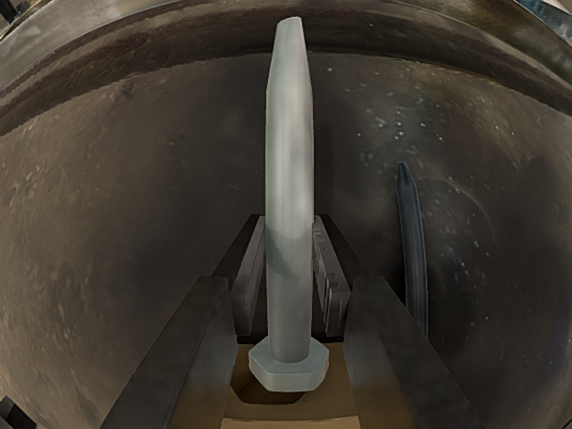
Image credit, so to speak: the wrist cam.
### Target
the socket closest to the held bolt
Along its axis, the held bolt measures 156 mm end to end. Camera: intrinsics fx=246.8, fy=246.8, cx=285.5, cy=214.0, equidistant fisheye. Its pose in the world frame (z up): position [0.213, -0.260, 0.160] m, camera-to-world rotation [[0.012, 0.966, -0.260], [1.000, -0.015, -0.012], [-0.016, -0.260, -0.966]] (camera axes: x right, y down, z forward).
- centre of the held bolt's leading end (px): [289, 371]
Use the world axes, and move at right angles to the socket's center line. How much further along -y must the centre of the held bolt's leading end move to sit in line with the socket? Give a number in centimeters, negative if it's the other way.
+0.92
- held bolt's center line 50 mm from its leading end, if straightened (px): [287, 268]
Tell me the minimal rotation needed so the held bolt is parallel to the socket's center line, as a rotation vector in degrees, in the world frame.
[0, 0, 1]
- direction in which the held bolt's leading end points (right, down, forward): [0.00, 1.00, 0.07]
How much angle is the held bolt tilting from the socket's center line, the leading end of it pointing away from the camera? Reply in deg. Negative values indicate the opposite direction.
0
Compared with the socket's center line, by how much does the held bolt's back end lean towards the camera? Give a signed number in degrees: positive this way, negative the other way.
0
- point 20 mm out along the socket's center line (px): [267, 342]
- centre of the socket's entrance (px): [269, 376]
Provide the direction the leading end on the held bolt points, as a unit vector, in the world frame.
[0.95, -0.01, -0.33]
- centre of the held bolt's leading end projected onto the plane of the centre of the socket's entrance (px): [289, 377]
